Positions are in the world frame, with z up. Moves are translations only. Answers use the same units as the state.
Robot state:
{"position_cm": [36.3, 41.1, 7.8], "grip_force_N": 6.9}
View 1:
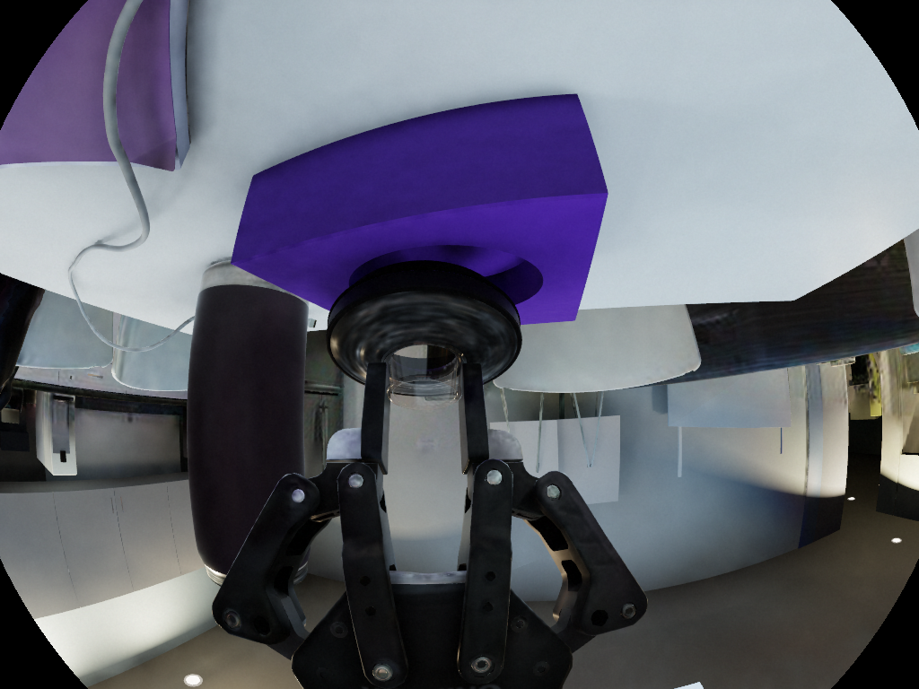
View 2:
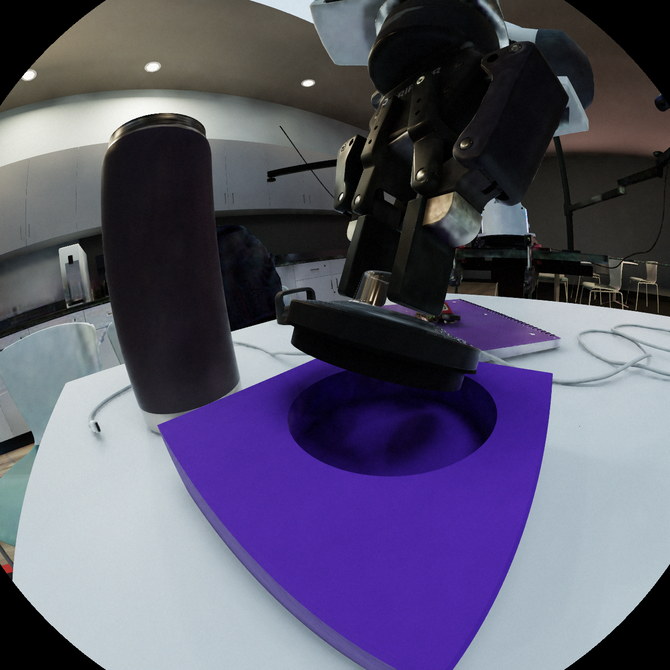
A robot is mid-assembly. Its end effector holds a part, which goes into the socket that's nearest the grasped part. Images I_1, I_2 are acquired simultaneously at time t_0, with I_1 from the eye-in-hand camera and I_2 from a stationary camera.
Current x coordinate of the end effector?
36.3
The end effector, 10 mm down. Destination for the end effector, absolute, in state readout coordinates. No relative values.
[36.3, 41.1, 6.8]
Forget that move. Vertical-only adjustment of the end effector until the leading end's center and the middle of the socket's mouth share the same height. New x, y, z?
[36.3, 41.1, 6.3]
